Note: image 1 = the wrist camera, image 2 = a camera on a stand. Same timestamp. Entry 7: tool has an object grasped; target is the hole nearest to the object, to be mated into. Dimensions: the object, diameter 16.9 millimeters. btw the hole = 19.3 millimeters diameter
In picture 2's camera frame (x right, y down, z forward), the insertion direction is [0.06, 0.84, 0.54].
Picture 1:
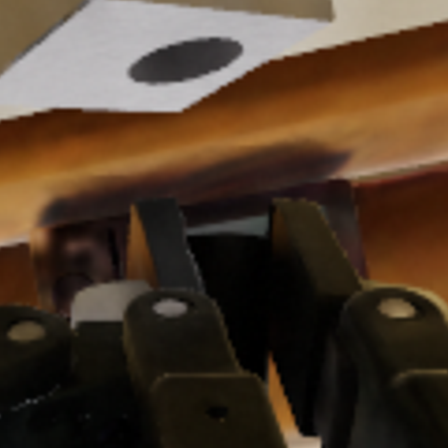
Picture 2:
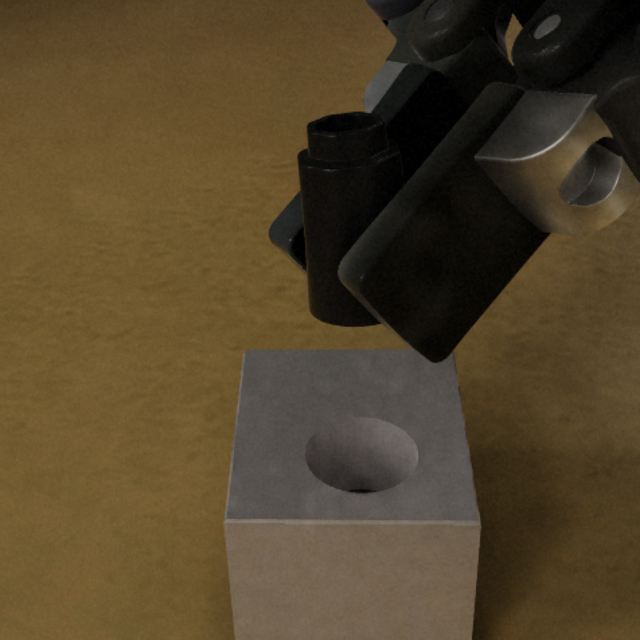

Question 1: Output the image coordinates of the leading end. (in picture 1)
[220, 243]
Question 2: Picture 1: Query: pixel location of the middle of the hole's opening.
[184, 62]
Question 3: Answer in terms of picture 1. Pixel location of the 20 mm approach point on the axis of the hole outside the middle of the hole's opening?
[205, 177]
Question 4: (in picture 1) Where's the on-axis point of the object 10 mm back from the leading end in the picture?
[220, 303]
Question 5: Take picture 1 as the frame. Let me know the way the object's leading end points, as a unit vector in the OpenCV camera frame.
[0.02, -0.99, 0.10]
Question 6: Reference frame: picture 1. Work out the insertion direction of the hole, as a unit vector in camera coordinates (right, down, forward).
[-0.15, -0.98, 0.10]
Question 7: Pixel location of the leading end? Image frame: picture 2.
[363, 303]
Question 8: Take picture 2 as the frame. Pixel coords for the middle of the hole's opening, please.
[361, 453]
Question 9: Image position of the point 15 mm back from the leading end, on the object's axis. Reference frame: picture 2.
[354, 213]
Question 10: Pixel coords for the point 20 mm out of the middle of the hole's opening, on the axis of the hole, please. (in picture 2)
[361, 359]
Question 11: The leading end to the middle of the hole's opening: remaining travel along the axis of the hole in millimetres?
31.2 mm
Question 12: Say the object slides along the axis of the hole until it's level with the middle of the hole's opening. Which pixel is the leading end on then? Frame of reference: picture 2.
[363, 454]
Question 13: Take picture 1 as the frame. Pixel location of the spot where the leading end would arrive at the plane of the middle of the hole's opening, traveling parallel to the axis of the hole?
[187, 61]
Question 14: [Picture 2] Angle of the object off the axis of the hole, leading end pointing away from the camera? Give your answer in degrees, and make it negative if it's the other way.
-9
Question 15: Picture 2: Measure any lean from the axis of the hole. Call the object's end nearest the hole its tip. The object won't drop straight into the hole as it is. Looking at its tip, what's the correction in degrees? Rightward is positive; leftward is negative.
-5°
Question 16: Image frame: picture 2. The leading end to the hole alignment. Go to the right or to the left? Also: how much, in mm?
Left, 0.3 mm
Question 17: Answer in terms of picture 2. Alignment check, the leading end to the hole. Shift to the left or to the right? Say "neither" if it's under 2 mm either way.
neither
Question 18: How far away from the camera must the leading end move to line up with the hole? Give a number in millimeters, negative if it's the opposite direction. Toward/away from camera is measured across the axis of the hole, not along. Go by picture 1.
0.0
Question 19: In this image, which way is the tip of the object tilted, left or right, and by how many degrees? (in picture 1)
Right, 10 degrees
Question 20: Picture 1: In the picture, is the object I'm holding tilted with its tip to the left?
No
